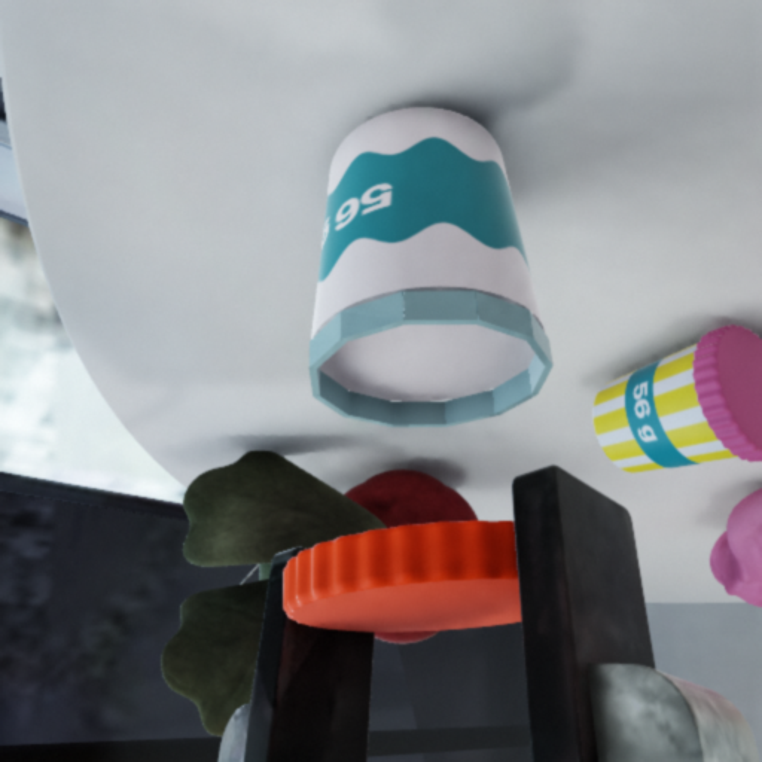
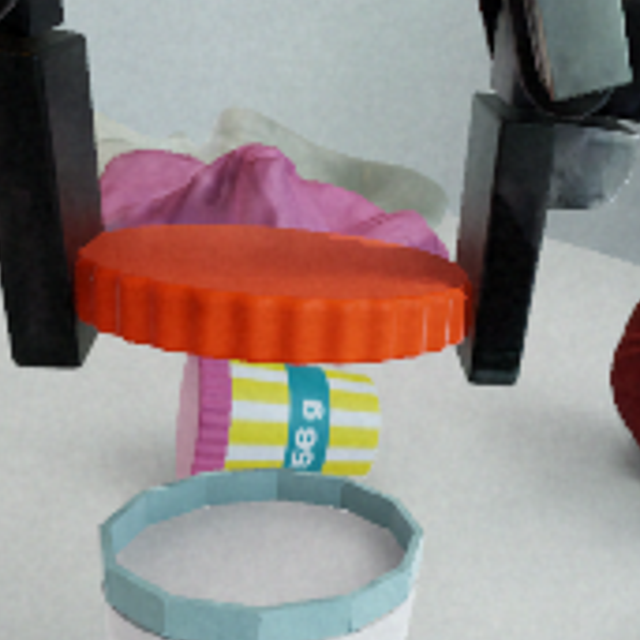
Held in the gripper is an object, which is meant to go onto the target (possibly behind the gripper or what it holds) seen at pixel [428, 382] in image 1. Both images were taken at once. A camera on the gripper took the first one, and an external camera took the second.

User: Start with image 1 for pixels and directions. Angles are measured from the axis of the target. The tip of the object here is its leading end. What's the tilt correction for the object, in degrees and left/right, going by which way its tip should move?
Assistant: 1.5° right
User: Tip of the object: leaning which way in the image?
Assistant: Left
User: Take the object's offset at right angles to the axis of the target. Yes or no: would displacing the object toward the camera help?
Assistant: Yes
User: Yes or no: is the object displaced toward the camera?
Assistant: No
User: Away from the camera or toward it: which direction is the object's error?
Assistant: Away from the camera.
